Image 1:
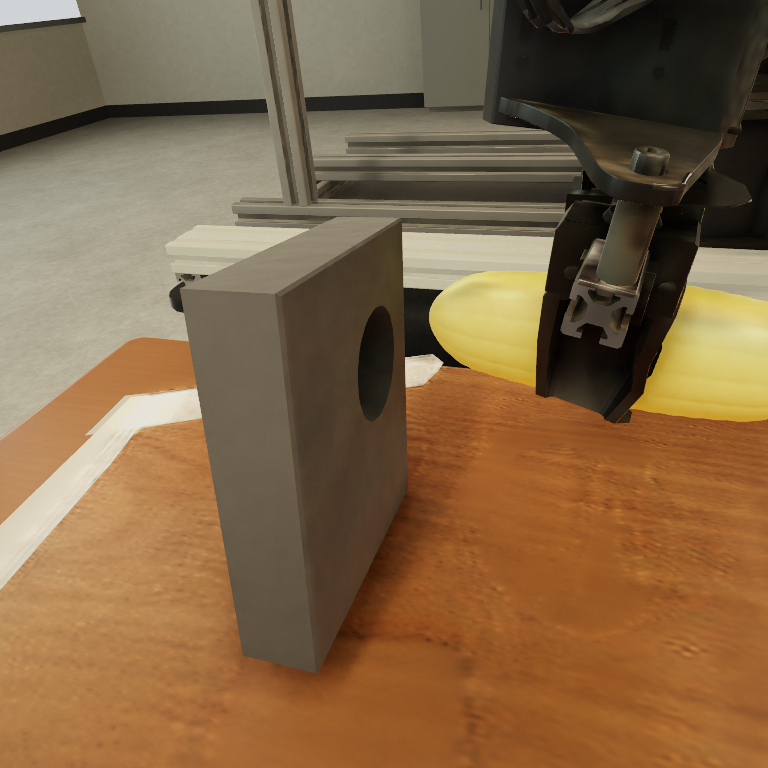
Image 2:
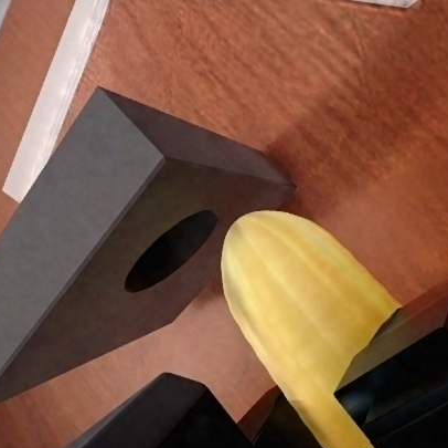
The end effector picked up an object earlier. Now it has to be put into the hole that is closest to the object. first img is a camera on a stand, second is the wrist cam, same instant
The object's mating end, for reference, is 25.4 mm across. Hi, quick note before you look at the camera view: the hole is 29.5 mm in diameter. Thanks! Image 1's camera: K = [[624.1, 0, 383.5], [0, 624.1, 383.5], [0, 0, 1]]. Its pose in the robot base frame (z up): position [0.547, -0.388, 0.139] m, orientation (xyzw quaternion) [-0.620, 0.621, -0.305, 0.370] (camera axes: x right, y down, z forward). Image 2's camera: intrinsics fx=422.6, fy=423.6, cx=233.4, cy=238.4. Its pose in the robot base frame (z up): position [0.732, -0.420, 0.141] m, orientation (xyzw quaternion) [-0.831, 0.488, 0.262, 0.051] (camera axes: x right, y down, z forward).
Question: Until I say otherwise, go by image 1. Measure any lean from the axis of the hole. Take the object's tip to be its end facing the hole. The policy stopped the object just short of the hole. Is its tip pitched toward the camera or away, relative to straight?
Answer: Its tip is pitched away from the camera.
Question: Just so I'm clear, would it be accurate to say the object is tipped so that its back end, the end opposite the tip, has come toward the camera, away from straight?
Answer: Yes
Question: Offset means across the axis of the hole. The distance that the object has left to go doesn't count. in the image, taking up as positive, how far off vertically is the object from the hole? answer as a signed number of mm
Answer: +14 mm
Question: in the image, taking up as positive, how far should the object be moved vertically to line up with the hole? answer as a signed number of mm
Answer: -14 mm
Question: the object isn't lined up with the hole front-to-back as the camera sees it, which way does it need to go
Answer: forward, toward the camera
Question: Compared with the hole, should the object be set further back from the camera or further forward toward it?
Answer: Further forward
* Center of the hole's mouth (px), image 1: (377, 363)
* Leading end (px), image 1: (430, 312)
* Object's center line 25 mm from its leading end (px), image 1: (521, 326)
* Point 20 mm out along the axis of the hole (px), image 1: (454, 370)
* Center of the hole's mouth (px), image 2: (173, 252)
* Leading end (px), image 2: (237, 220)
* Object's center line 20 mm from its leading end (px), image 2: (298, 292)
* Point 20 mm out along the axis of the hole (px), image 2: (226, 311)
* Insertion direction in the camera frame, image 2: [-0.66, -0.71, 0.23]
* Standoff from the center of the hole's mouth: 9 mm
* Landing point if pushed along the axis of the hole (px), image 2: (209, 191)
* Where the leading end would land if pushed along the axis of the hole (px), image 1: (398, 310)
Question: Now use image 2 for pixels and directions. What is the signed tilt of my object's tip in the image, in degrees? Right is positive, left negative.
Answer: 3°
